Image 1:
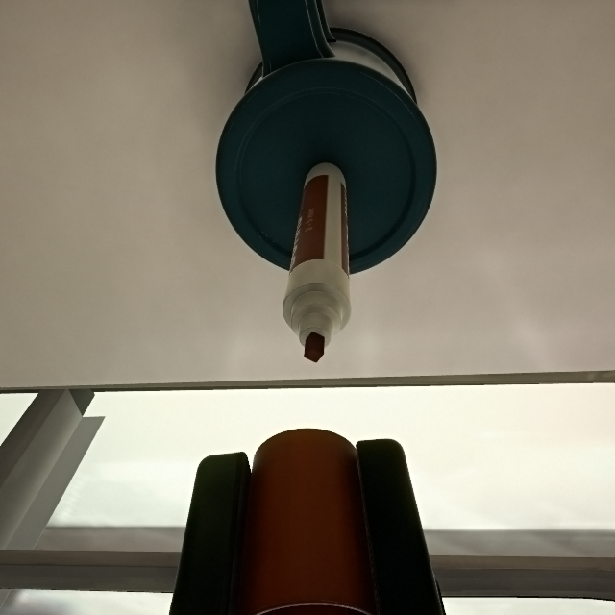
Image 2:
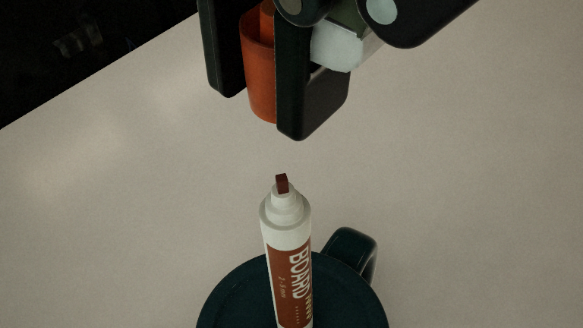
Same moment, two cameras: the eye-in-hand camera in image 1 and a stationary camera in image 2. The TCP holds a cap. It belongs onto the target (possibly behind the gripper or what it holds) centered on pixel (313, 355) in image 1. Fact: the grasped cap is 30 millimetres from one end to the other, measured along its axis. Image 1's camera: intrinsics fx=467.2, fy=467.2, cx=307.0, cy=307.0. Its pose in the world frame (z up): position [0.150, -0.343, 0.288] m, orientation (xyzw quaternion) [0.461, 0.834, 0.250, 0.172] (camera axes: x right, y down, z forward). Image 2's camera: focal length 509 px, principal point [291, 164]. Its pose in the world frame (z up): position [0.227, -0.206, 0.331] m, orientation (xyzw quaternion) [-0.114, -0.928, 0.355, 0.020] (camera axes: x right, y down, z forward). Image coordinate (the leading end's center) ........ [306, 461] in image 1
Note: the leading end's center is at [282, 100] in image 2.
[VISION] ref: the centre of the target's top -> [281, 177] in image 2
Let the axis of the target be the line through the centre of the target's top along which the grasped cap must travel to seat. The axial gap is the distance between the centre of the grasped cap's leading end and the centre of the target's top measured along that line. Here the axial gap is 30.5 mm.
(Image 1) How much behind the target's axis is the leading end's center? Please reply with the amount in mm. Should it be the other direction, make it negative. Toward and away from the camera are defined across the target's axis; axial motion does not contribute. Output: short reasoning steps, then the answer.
Image 1: leading end at [306, 461], target at [313, 355]
Image 2: leading end at [282, 100], target at [281, 177]
Let g be the gap along the axis, d the offset away from image 1's camera, and s the offset to the right in image 1
s ≈ -0.1 mm
In image 1 it looks 18.1 mm out along the axis: 0.66 g + 0.75 d = 18.1
In image 2 it looks 21.0 mm out along the axis: 0.65 g - 0.46 d - 0.61 s = 21.0
Solving: g = 30.4 mm, d = -2.6 mm
Final answer: -2.6

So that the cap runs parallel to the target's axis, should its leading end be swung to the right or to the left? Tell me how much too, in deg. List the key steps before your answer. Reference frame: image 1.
Leading end at [306, 461]
20 mm back along its center line: [309, 586]
If it were straight, that would be at [297, 585]
The difference has a component of 11.6 px to the right
At about 7.32 px/mm, that's 11.6 / 7.32 = 1.6 mm
Its back end leans asin(1.6 / 20) = 5° that way, so its leading end points to the left
Final answer: Right, 5 degrees
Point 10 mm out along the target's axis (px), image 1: [311, 387]
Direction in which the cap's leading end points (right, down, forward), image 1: [-0.02, -0.59, 0.81]
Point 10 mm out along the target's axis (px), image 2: [279, 156]
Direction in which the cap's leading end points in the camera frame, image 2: [0.00, 0.61, 0.79]
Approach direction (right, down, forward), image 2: [0.04, 0.66, 0.75]
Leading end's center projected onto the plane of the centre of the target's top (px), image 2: [287, 172]
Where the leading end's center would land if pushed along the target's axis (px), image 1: [314, 346]

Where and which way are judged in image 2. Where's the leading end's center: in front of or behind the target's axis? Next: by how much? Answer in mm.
Behind, 1.7 mm

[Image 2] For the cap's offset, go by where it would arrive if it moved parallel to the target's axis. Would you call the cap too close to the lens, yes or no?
No
